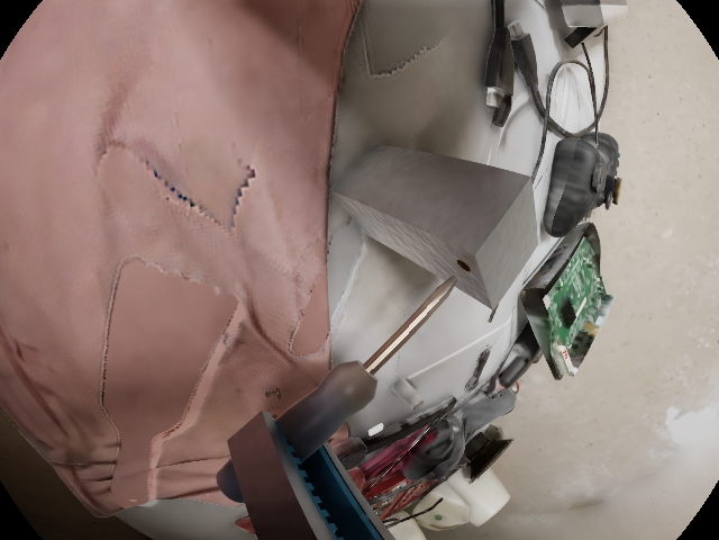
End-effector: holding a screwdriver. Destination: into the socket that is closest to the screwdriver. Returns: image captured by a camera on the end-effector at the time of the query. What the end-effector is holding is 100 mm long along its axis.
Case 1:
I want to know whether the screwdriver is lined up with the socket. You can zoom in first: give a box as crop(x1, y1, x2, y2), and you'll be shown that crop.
crop(380, 240, 500, 360)
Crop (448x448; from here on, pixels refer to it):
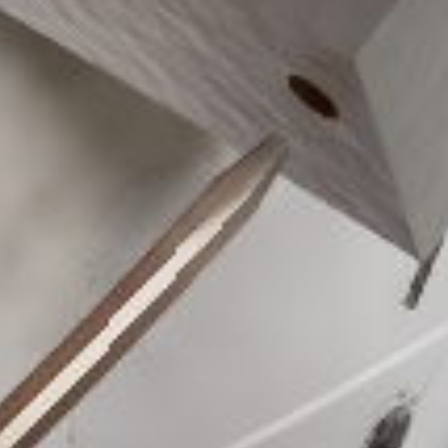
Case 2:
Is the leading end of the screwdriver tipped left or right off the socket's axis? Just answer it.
Right
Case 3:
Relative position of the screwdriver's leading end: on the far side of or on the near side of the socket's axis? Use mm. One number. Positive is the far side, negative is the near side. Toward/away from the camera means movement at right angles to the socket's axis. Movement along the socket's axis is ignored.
8
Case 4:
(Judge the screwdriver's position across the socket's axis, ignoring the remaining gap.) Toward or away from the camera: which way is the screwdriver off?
Away from the camera
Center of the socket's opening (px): (313, 97)
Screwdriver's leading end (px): (284, 139)
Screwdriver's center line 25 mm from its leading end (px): (61, 380)
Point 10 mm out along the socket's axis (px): (225, 205)
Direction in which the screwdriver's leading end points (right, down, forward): [0.70, -0.71, 0.09]
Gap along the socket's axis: 1 mm
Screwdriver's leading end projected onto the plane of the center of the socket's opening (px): (295, 125)
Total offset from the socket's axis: 8 mm
